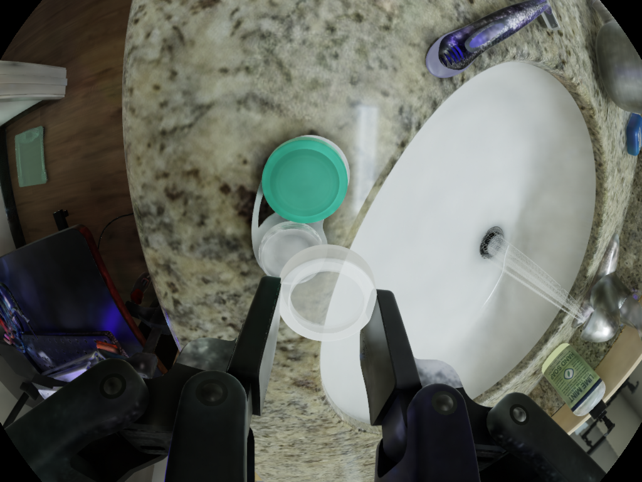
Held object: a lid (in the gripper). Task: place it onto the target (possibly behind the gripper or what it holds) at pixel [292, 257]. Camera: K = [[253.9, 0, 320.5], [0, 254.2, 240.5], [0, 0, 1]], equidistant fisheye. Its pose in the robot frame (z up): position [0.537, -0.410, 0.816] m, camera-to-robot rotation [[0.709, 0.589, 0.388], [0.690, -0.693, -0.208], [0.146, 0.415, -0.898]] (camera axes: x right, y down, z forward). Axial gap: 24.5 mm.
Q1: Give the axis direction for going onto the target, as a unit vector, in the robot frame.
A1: [0.00, 0.00, -1.00]
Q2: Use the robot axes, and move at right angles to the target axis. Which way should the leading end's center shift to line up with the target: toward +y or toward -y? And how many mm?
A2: 7.3 mm -y
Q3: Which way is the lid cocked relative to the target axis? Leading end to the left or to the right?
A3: Right
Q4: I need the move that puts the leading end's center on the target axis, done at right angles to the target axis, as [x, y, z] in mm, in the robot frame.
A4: [-7.0, -7.3, 0.0]
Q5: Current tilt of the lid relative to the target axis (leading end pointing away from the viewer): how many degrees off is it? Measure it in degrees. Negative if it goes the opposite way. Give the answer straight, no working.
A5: +7
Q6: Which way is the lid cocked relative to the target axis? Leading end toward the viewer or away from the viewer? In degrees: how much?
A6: 7° away
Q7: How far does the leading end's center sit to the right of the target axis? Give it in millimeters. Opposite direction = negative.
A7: +10.1
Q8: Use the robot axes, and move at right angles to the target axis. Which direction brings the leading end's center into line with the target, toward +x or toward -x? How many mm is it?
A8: 7.0 mm -x
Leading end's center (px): x=326, y=290
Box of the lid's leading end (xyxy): [278, 244, 374, 328]
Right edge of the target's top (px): x=324, y=251
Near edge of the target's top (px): x=285, y=226
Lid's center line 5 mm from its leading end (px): x=326, y=298
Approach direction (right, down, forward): [-0.15, -0.41, 0.90]
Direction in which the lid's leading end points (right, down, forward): [0.00, -0.32, 0.95]
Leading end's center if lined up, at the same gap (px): x=295, y=293
